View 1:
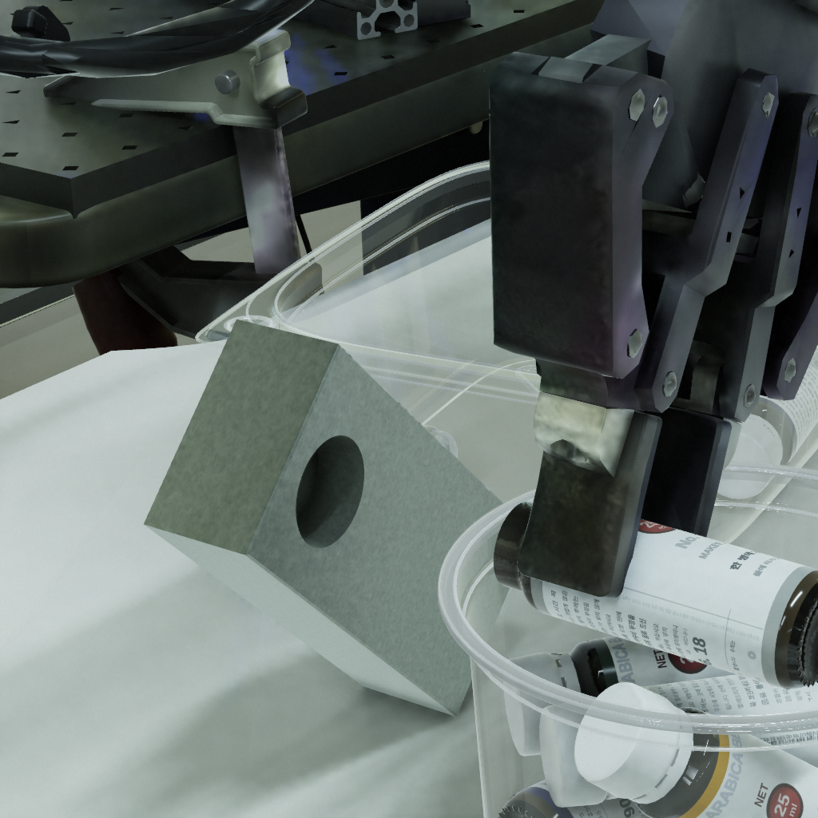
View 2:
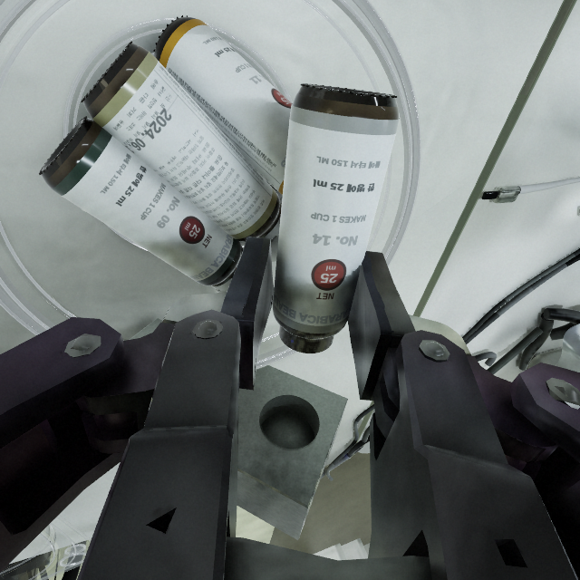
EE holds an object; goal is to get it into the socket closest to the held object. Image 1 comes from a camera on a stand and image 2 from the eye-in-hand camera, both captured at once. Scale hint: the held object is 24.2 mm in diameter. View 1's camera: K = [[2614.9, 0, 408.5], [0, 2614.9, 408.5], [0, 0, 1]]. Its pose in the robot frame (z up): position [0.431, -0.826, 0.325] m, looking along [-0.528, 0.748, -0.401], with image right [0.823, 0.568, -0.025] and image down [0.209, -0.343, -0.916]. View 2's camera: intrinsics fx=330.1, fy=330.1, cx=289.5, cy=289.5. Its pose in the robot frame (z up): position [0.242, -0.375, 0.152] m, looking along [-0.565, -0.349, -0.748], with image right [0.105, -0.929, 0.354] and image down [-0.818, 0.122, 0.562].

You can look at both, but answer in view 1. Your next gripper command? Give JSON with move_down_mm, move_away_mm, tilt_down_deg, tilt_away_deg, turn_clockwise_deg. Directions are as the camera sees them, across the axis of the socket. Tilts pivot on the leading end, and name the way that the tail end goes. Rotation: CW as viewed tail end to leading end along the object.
{"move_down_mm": 0.0, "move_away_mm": 0.5, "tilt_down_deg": -1, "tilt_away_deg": 0, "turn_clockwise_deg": 0}
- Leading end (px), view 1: [517, 544]
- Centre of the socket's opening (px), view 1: [330, 491]
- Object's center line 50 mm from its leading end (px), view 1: [730, 608]
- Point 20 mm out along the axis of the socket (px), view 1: [406, 513]
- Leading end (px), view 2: [306, 334]
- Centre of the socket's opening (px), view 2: [289, 420]
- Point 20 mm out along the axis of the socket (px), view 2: [295, 388]
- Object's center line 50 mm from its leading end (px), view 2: [332, 183]
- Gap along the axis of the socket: 48 mm
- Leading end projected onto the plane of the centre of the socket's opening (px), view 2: [290, 420]
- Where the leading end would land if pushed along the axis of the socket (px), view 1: [329, 491]
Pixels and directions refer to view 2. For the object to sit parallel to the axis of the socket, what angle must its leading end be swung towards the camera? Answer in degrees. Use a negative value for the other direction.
-1
